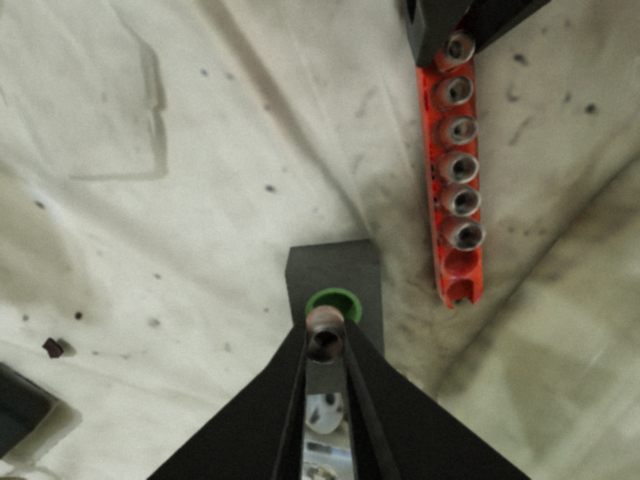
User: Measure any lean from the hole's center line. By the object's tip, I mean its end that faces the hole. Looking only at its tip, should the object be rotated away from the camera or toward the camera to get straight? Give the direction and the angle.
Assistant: Toward the camera, 10°
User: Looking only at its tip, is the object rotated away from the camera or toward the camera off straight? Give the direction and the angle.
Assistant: Away from the camera, 10°
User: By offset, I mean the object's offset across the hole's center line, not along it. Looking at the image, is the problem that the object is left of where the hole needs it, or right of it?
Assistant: It's left of it.
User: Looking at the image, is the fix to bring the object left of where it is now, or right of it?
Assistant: The fix is to bring it right.
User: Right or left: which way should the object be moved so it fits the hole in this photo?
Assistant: right
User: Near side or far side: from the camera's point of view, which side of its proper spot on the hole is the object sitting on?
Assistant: Near side
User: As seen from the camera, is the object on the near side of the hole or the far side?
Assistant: near
